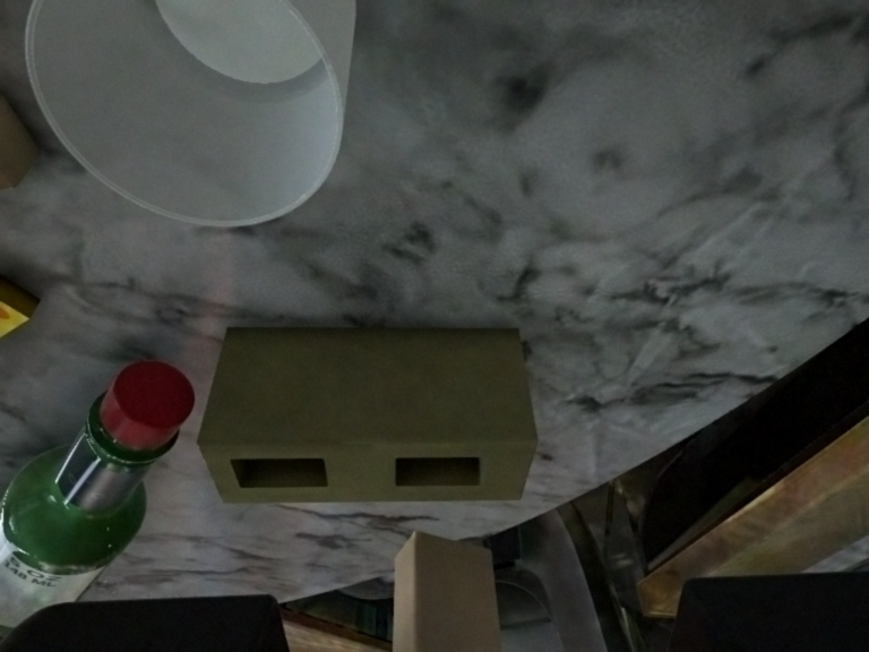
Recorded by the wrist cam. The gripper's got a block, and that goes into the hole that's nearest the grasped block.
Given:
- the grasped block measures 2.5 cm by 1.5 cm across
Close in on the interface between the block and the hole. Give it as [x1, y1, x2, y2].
[320, 362, 610, 652]
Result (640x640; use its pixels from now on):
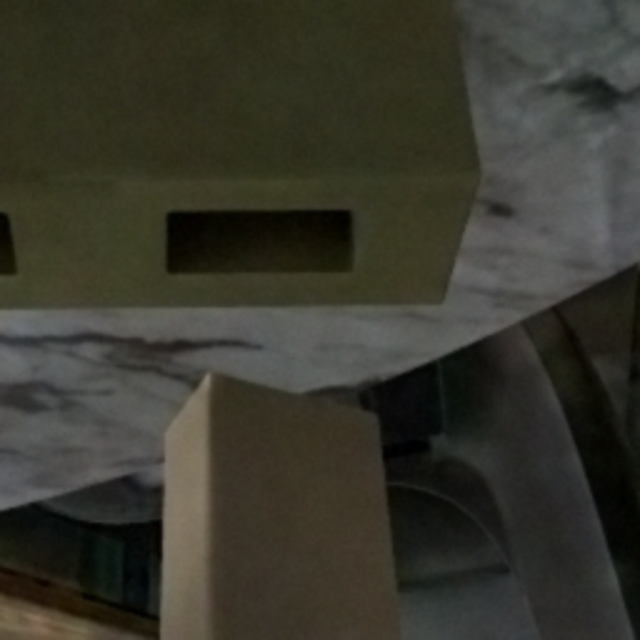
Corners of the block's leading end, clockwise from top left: (208,368), (379,411), (329,468), (164,429)

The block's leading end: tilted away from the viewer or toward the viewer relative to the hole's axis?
Away

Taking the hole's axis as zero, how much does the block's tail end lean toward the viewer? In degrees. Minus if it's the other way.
10

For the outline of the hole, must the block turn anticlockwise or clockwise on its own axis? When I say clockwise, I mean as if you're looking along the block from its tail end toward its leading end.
Anticlockwise
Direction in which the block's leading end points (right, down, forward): [-0.02, -0.61, 0.80]
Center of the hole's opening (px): (264,242)
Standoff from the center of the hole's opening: 18.3 mm
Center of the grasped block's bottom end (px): (271,420)

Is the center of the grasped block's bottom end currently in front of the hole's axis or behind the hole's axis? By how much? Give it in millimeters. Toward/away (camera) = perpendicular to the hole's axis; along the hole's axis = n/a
14.8 mm behind

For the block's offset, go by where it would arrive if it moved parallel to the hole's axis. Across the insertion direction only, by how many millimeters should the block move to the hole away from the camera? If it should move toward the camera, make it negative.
-14.8 mm
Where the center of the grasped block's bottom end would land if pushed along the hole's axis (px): (266,295)

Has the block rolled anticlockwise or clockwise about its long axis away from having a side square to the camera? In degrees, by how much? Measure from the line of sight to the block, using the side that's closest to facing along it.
26° clockwise
